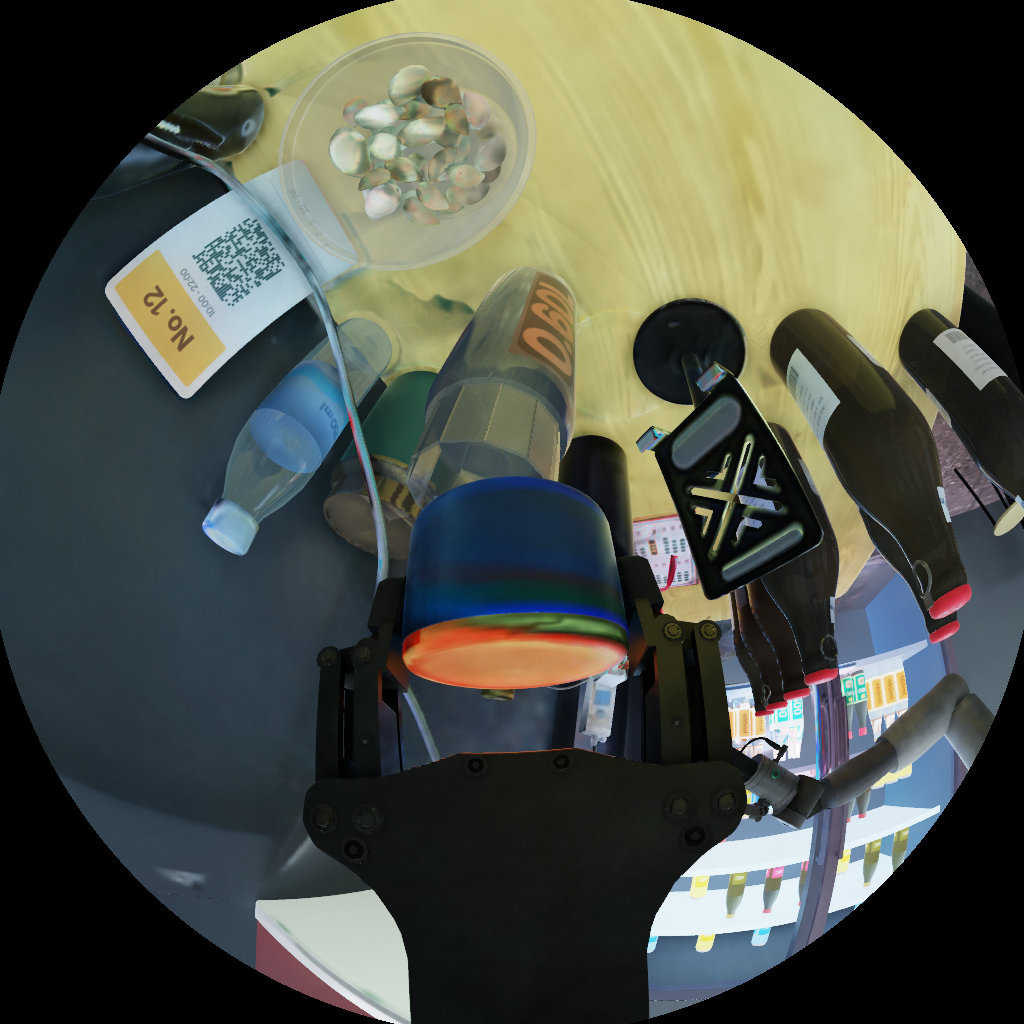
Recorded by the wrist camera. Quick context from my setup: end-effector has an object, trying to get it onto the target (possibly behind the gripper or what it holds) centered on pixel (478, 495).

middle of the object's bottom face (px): (510, 544)
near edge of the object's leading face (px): (530, 475)
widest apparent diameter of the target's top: 153 px
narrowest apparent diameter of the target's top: 95 px
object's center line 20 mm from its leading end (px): (513, 601)
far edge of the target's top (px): (472, 535)
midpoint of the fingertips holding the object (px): (512, 583)
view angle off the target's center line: 52 deg
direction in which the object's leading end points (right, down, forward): [-0.04, -0.79, 0.62]

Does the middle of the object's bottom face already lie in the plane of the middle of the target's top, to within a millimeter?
no
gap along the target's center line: 20.6 mm
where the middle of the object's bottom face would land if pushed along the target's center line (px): (519, 494)
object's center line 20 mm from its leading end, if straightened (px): (500, 601)

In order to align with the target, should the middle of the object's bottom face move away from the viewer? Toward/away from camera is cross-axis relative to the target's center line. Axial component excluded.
yes

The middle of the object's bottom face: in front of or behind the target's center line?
in front

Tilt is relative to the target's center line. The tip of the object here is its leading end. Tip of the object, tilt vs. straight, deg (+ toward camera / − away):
-3°

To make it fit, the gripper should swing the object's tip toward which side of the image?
Right

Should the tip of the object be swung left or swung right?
It should be swung right.
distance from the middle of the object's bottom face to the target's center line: 15.2 mm
